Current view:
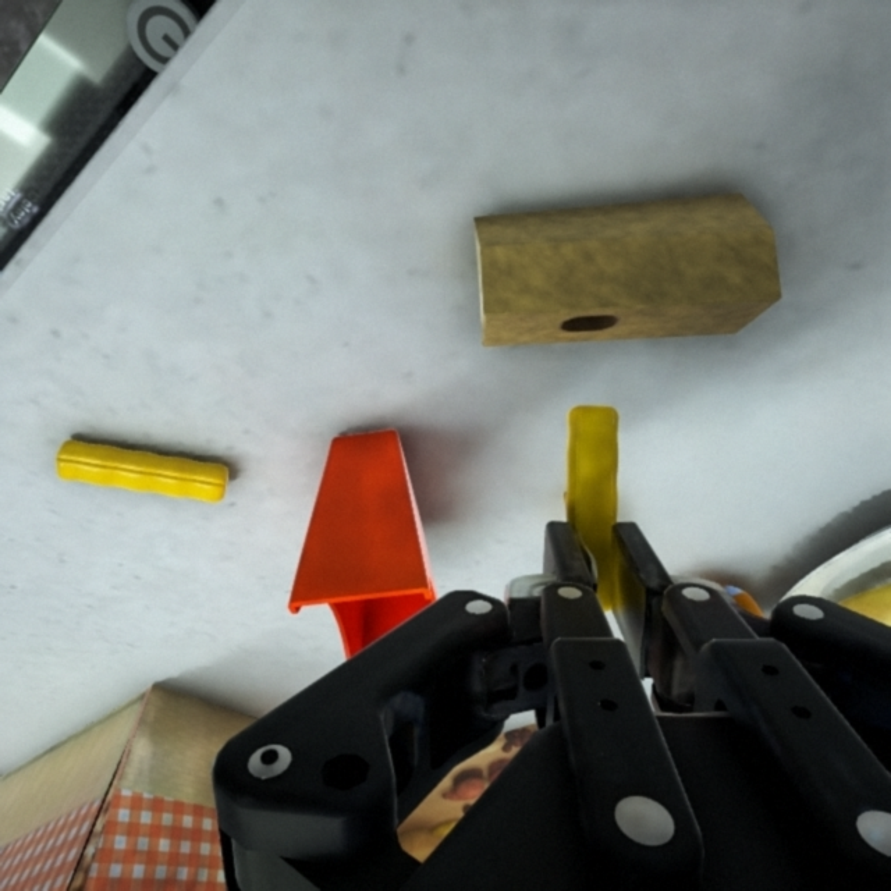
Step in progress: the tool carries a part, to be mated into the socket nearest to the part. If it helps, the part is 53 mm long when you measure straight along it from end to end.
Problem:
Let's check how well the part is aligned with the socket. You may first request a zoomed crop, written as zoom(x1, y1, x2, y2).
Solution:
zoom(410, 210, 800, 600)
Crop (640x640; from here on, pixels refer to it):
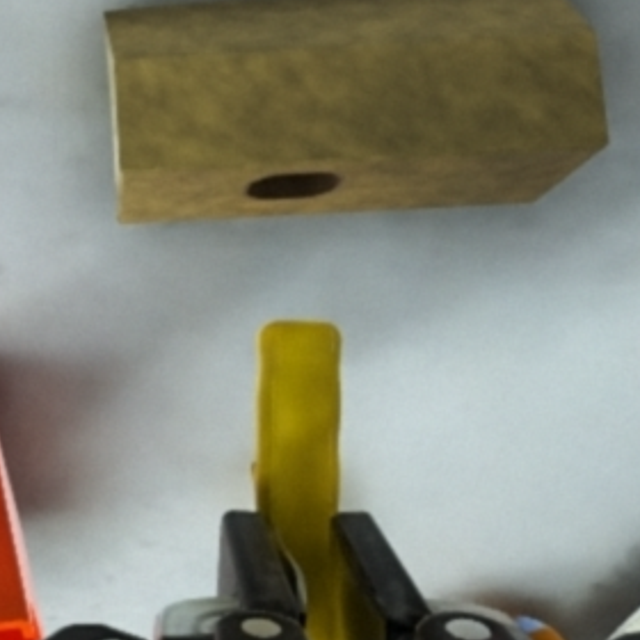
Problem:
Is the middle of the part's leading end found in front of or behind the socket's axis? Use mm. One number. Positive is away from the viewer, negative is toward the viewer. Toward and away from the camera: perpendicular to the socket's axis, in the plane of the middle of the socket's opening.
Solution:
+8.4
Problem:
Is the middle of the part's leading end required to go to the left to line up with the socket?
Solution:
No
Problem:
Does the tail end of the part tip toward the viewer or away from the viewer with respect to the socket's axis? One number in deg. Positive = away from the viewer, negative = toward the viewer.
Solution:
+6
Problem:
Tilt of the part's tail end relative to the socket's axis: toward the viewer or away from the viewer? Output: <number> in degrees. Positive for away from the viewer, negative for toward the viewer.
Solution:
+6
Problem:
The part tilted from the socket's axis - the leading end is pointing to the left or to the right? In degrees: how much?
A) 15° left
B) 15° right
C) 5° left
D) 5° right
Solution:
D
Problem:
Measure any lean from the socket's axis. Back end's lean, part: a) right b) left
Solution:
b
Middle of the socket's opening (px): x=292, y=186
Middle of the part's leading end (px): x=298, y=321
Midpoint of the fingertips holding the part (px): x=291, y=568
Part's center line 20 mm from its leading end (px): x=296, y=446
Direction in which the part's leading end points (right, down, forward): [0.02, -1.00, 0.02]
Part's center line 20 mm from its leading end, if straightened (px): x=307, y=446
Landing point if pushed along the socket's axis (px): x=289, y=203
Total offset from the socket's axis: 8.4 mm
